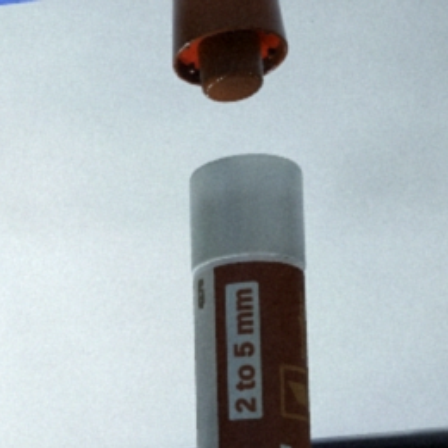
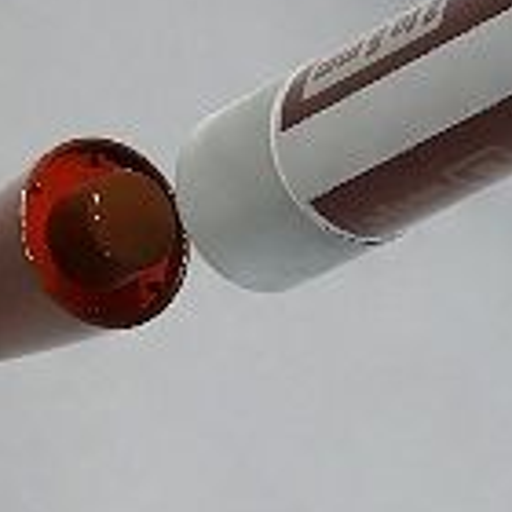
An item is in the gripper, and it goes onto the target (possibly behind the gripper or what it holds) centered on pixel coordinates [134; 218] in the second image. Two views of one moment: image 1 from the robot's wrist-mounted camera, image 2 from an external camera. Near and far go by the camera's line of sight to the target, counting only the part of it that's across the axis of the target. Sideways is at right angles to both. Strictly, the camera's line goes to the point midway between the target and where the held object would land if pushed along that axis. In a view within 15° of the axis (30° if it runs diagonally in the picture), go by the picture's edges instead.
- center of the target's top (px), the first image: x=233, y=89
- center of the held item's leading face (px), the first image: x=245, y=176
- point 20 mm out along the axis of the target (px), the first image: x=244, y=205
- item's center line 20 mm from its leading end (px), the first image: x=249, y=298
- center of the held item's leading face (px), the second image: x=252, y=202
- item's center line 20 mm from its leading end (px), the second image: x=379, y=136
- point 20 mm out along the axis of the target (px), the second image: x=246, y=163
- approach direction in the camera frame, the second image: [-0.54, 0.18, 0.82]
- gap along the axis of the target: 17 mm
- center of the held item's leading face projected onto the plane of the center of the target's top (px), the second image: x=159, y=247
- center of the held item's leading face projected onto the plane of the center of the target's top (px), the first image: x=235, y=78
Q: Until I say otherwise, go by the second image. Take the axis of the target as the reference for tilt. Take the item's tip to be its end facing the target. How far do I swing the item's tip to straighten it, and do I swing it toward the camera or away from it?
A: 3°, away from the camera
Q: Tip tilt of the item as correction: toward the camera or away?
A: As correction, the tip should be tilted 3° away from the camera.
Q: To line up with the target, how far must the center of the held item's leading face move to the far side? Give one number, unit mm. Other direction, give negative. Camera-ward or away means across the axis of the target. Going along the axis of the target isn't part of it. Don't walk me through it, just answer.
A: -1
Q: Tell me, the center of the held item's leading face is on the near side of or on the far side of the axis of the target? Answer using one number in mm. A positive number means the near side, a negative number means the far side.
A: -1
